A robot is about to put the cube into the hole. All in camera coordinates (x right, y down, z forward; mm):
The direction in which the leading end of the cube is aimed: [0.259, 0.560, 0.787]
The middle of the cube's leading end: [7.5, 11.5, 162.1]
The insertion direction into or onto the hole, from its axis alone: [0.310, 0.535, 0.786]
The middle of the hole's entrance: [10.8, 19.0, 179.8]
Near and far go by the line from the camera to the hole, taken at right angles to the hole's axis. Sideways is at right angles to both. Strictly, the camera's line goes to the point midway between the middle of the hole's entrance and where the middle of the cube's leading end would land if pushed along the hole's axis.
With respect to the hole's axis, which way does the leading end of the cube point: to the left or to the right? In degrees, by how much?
Left, 3 deg

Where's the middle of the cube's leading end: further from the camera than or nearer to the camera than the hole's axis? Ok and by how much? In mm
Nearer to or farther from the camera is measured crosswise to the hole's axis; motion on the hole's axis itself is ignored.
Nearer, 4.5 mm

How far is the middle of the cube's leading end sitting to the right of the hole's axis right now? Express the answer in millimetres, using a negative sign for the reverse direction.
1.0
